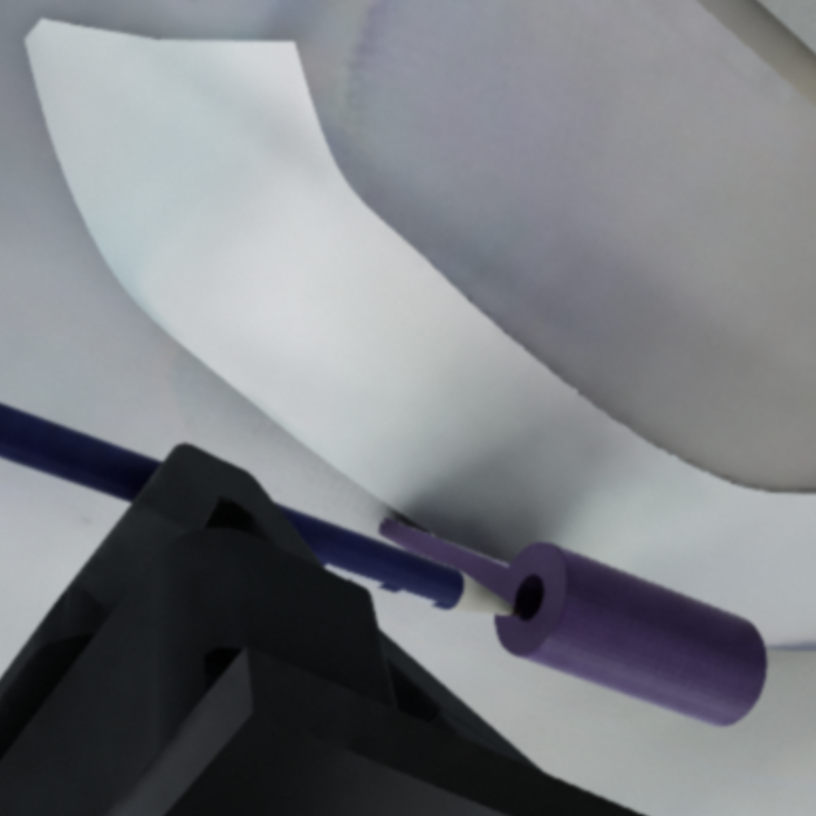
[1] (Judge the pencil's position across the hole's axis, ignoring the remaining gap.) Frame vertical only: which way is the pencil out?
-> Toward the bottom
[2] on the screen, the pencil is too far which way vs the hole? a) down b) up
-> a
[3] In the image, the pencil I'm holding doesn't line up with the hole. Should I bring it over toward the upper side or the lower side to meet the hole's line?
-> upper
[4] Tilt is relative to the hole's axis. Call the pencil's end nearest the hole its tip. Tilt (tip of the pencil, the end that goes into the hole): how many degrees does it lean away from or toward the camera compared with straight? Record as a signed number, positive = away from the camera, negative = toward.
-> 10°
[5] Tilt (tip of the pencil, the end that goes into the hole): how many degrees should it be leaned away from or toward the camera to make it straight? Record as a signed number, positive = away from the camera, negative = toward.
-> -10°
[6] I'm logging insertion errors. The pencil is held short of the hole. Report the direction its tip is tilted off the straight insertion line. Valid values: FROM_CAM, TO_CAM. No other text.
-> FROM_CAM
